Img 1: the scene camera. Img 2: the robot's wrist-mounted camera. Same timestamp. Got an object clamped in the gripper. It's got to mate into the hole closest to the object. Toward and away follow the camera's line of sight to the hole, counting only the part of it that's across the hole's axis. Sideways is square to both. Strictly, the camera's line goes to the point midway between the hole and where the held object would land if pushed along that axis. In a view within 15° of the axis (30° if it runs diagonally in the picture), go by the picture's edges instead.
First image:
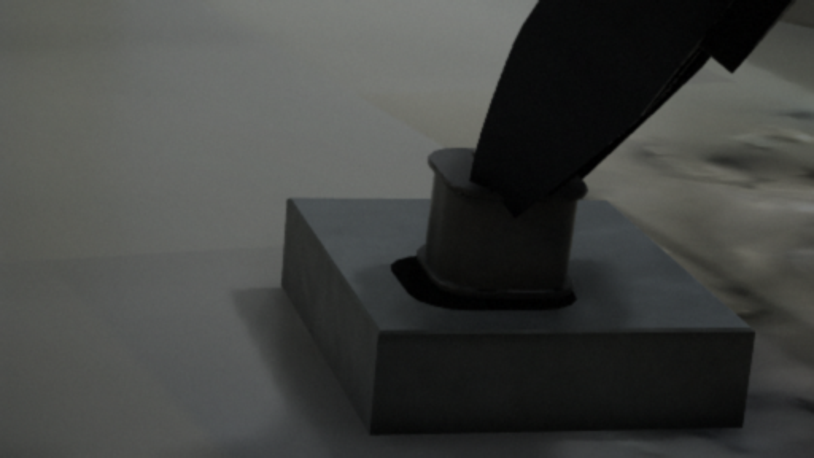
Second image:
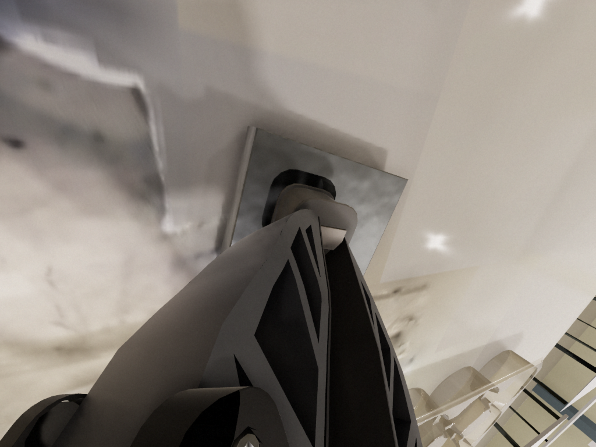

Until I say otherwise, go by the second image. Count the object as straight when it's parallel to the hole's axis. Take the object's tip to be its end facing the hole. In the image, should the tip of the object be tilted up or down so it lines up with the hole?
down
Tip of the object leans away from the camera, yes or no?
Yes
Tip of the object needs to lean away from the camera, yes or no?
No
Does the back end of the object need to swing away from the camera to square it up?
Yes
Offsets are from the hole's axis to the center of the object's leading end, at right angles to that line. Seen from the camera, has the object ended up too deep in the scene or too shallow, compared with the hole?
Too deep
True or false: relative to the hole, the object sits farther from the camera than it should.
True
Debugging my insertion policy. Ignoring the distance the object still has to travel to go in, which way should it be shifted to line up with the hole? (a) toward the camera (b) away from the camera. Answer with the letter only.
a
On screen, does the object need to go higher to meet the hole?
Yes
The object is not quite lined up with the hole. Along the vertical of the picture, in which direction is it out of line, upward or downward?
Downward
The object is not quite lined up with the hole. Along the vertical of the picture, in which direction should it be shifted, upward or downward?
Upward
